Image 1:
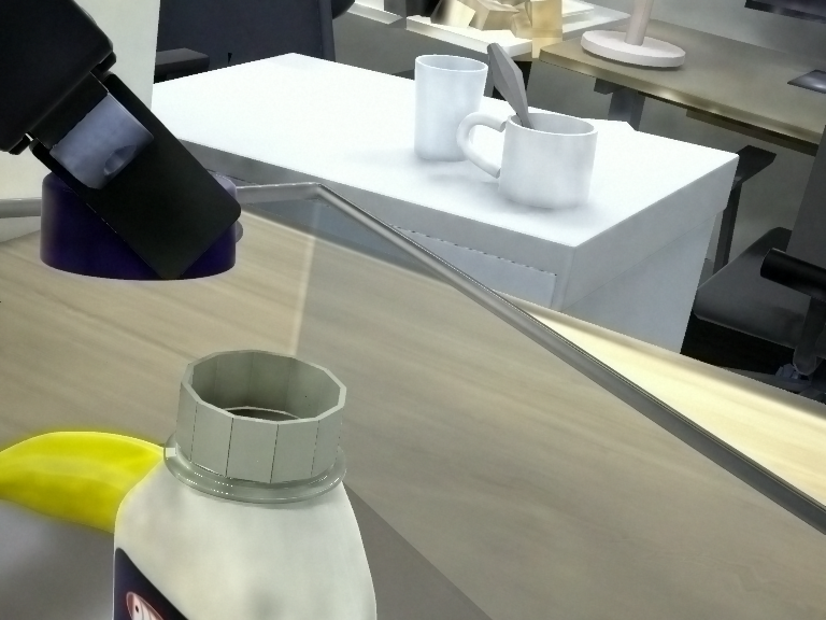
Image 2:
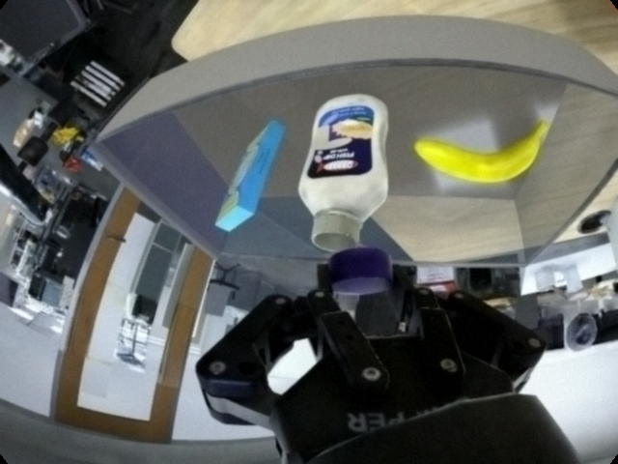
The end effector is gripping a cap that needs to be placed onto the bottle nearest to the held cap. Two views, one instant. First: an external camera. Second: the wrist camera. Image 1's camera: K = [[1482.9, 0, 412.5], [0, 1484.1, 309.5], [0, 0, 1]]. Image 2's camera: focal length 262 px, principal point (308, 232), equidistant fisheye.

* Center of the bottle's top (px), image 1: (265, 384)
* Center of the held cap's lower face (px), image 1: (138, 260)
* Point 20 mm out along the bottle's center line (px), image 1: (276, 300)
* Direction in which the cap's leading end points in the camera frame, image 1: [-0.08, 0.97, 0.24]
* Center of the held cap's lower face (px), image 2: (359, 260)
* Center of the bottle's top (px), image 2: (334, 242)
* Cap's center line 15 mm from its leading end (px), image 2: (360, 283)
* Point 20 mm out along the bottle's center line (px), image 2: (331, 267)
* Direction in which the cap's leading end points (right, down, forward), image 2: [0.01, -0.89, 0.46]
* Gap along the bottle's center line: 22.0 mm
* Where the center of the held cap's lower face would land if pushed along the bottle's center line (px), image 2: (362, 229)
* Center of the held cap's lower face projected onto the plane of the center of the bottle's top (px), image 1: (130, 352)
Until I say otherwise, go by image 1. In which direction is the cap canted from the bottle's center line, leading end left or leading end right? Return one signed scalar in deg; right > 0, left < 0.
3.1
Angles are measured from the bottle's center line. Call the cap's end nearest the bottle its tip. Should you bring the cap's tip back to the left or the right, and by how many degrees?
The left, 3.1°
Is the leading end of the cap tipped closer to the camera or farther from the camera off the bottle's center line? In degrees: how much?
Closer, 8.7 degrees
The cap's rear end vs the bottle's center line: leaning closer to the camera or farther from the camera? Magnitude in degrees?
Farther, 8.7 degrees
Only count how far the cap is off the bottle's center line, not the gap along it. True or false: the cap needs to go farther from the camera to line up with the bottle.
False
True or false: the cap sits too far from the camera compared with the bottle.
True
